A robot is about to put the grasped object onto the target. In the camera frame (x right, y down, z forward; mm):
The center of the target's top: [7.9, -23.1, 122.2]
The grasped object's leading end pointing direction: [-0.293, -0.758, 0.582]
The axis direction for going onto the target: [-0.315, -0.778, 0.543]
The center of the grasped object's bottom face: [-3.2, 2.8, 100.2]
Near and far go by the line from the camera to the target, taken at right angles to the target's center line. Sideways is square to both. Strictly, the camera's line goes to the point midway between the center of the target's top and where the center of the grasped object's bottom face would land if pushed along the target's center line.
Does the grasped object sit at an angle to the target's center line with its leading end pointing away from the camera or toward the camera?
Away
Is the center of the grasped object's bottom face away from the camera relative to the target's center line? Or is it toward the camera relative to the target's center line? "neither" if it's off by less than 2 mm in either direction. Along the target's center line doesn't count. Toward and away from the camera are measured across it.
Toward
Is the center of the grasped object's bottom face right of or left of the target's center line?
Left
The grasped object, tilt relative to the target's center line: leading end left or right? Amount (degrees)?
Right, 0.5 degrees
